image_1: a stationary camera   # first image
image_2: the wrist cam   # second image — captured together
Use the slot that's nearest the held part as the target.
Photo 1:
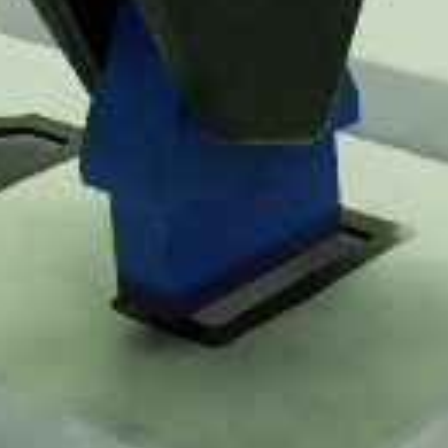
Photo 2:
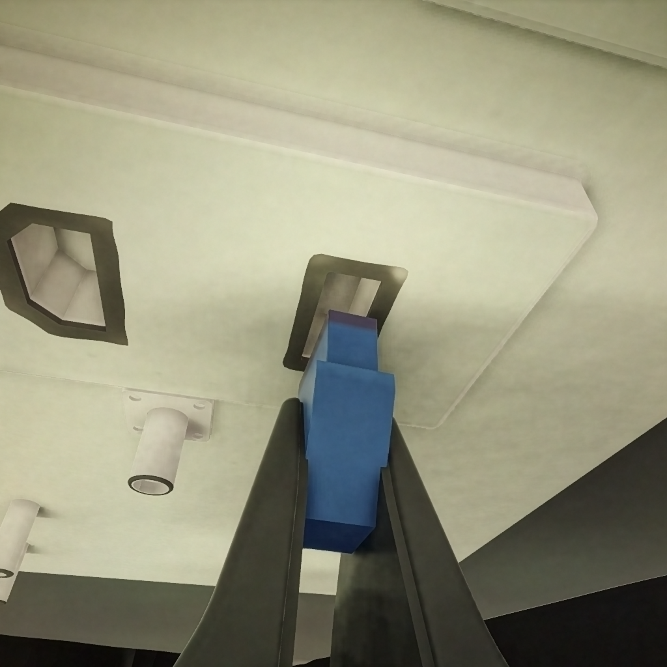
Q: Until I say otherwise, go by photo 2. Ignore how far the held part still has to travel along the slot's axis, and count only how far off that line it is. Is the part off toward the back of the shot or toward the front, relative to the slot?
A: Toward the back
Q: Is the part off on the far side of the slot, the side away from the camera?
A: Yes
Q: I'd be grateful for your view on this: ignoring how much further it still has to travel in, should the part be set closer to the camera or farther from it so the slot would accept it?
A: closer
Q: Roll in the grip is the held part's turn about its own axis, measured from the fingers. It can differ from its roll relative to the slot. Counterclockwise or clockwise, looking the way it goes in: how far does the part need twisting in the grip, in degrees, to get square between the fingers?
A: counterclockwise, 2 degrees
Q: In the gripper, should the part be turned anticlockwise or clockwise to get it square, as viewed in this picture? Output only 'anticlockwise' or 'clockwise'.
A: anticlockwise
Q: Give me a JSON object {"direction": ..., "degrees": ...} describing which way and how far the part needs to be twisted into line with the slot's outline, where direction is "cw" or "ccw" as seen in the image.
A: {"direction": "ccw", "degrees": 2}
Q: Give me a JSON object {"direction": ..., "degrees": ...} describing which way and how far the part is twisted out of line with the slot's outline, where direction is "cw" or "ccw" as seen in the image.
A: {"direction": "cw", "degrees": 2}
